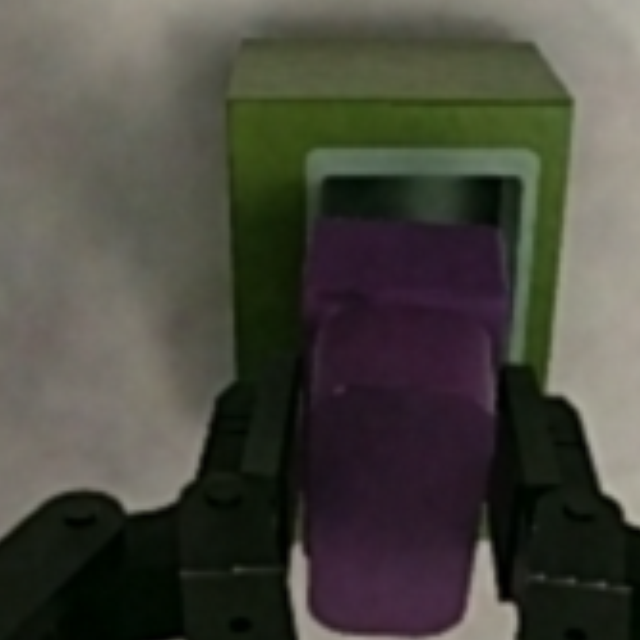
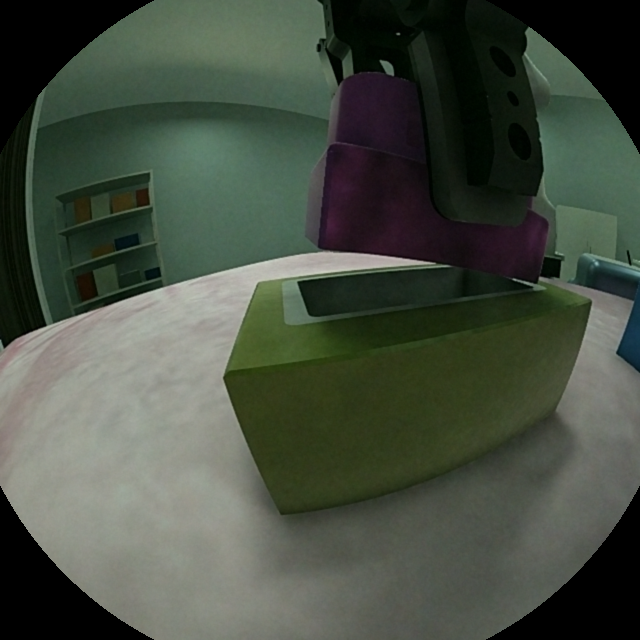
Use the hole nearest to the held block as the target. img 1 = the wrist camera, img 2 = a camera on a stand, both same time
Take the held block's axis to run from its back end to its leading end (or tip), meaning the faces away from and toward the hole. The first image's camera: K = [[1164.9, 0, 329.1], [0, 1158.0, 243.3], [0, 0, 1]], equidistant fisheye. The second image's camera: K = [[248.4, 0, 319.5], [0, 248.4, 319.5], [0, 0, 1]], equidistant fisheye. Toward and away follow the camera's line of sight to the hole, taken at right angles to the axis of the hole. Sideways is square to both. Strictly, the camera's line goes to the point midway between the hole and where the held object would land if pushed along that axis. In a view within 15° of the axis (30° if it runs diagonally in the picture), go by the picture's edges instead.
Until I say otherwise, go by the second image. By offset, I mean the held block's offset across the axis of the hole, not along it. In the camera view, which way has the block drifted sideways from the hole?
To the right

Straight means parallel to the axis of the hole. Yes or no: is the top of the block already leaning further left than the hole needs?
no

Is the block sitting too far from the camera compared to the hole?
No

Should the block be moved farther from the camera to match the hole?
Yes

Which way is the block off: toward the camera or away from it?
Toward the camera, 3 mm.
